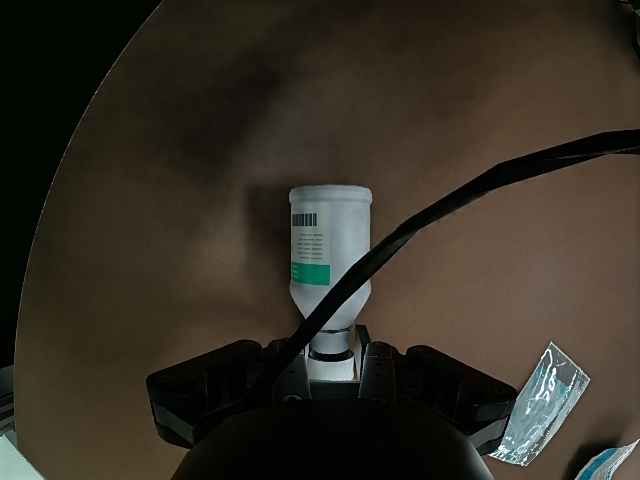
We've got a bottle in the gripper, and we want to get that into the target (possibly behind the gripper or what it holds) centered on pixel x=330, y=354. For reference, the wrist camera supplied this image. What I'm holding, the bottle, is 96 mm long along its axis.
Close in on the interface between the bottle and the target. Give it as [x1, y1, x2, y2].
[250, 220, 440, 410]
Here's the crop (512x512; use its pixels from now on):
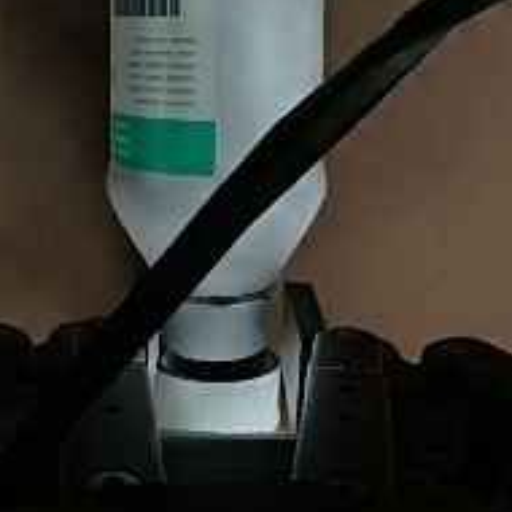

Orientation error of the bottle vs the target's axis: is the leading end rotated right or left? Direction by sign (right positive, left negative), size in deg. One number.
0

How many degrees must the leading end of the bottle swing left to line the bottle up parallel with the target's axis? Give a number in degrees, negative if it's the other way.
0

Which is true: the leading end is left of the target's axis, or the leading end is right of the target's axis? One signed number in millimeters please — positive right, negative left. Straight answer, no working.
0

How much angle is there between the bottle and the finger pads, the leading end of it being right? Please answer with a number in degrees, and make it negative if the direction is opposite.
3

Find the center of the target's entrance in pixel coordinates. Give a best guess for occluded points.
(216, 361)

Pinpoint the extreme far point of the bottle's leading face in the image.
(215, 324)

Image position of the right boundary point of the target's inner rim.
(272, 360)

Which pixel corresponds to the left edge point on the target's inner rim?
(161, 360)

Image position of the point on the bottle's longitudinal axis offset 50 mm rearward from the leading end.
(216, 128)

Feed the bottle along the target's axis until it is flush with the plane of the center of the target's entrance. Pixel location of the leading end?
(214, 365)

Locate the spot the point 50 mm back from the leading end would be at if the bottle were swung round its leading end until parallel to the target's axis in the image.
(215, 127)
